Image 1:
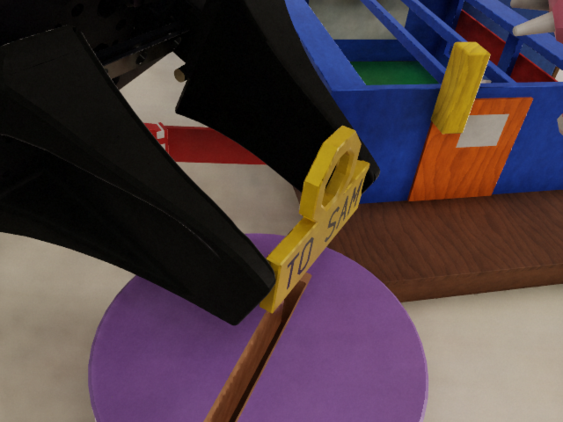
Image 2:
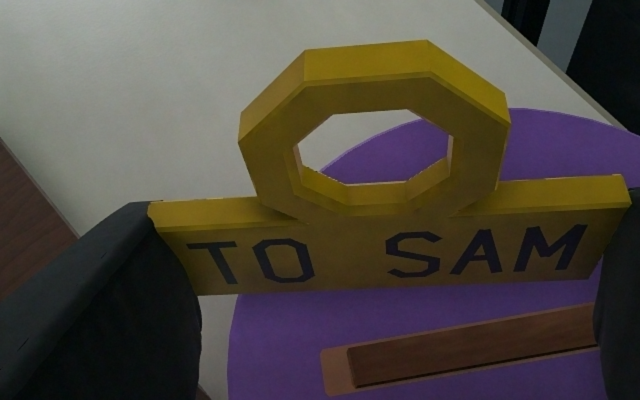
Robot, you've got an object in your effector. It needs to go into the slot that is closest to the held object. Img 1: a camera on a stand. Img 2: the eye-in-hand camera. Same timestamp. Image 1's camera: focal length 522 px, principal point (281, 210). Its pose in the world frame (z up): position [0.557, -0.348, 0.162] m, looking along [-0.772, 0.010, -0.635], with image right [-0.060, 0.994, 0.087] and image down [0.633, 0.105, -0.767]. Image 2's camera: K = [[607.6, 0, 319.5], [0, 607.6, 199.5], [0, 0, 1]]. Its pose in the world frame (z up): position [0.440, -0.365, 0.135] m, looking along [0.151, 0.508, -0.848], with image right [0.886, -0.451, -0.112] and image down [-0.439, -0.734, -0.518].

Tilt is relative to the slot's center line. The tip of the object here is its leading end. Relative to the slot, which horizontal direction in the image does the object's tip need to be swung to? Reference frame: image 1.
Right
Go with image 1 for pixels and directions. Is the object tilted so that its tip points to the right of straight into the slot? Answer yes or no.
no
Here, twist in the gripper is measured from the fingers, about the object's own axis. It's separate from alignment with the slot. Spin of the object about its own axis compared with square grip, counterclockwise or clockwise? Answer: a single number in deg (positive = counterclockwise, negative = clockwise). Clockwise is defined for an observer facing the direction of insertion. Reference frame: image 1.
0
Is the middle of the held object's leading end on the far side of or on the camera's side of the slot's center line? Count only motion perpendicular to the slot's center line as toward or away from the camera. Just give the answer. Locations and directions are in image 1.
Far side
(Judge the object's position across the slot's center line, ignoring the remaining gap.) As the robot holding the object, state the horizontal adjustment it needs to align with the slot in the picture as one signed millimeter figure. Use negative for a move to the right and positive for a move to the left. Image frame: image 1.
+10 mm
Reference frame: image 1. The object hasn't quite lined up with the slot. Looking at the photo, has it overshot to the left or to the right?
It has overshot to the right.
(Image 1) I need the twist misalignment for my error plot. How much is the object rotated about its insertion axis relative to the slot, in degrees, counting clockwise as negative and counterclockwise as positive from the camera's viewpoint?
-8°
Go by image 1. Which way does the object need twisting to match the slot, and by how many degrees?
Counterclockwise, 8°
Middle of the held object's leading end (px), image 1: (313, 251)
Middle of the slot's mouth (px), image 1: (262, 343)
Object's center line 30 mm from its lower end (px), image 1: (334, 161)
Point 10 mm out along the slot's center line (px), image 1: (265, 319)
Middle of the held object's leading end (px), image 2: (382, 275)
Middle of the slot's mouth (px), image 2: (521, 338)
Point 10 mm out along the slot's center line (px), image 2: (533, 314)
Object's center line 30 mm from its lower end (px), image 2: (370, 120)
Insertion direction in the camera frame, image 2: [0.11, 0.52, 0.85]
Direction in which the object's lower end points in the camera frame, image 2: [0.12, 0.55, 0.83]
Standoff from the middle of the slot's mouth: 20 mm
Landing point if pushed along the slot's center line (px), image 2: (385, 328)
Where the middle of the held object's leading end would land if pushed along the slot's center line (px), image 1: (305, 300)
